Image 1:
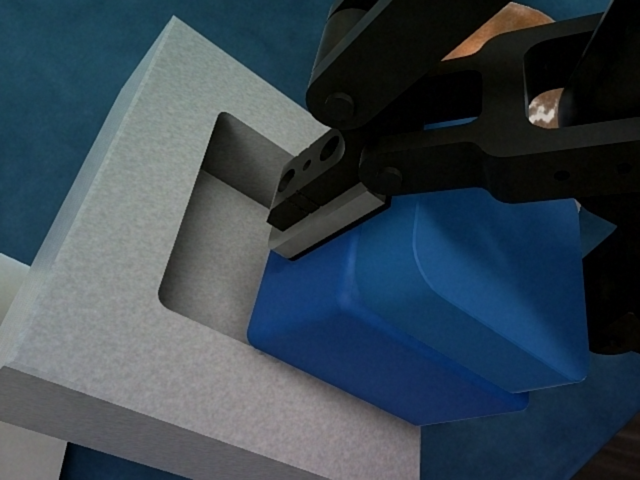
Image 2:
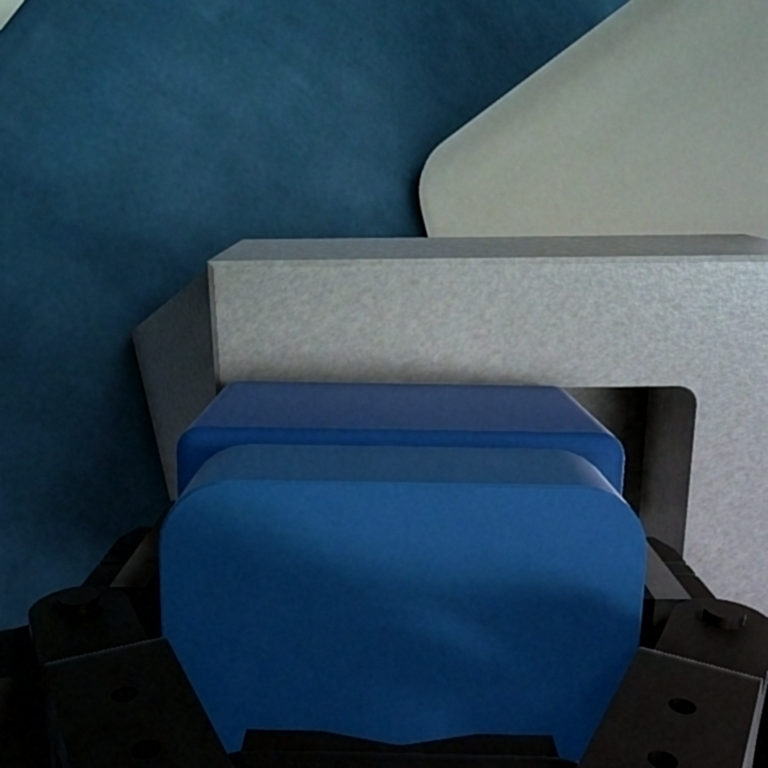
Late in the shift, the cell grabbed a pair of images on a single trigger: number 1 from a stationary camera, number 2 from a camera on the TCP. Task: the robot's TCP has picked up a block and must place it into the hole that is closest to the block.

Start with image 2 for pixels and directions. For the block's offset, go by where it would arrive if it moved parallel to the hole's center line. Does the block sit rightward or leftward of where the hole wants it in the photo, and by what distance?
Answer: Leftward, 23 mm
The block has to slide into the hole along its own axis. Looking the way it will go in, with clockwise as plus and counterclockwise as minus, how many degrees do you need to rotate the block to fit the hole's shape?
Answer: -2°
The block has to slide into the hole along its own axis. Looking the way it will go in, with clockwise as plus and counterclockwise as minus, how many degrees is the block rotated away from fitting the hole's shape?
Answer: +2°
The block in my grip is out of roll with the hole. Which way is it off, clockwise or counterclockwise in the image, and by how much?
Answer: Clockwise, by 2°.
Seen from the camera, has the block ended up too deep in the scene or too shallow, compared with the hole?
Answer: Too shallow
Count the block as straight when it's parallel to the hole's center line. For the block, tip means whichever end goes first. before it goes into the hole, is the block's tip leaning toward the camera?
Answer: no
